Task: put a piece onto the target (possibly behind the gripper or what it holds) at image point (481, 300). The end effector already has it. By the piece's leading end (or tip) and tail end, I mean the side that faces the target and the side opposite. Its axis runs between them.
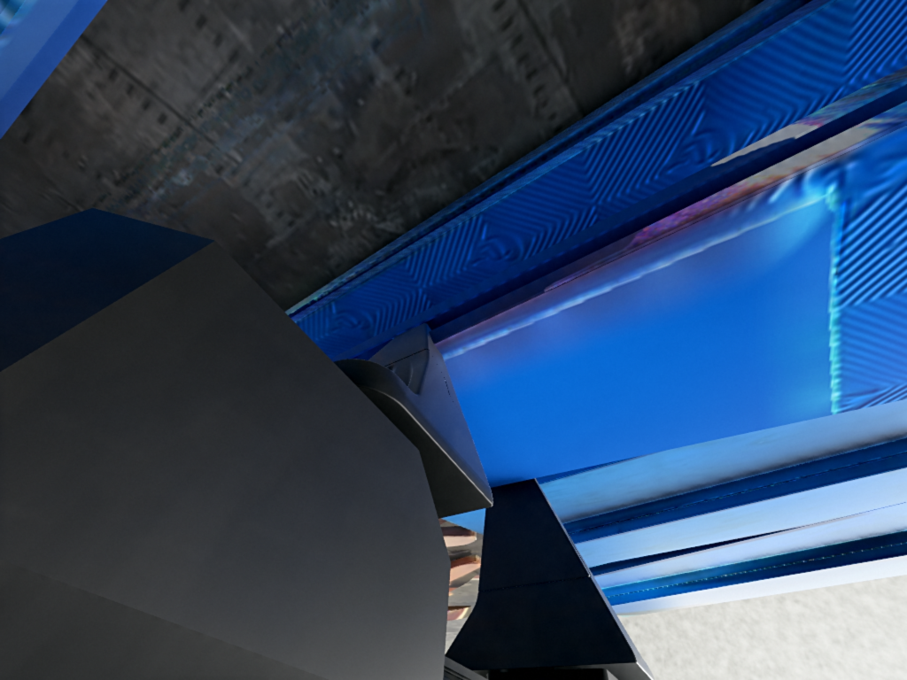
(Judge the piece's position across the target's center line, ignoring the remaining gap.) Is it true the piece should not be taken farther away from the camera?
Yes
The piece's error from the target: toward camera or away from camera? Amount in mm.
Away from camera, 20.2 mm.
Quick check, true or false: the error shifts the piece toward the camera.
False
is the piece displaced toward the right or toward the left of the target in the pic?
toward the left
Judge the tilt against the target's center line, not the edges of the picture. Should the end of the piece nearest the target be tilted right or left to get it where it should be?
left
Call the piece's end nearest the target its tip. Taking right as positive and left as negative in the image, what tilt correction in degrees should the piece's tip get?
-5°
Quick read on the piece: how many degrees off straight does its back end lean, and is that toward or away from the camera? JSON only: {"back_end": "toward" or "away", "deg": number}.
{"back_end": "toward", "deg": 5}
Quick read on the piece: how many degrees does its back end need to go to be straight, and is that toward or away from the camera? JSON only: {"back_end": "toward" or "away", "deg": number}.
{"back_end": "away", "deg": 5}
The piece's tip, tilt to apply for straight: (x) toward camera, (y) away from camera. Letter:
x
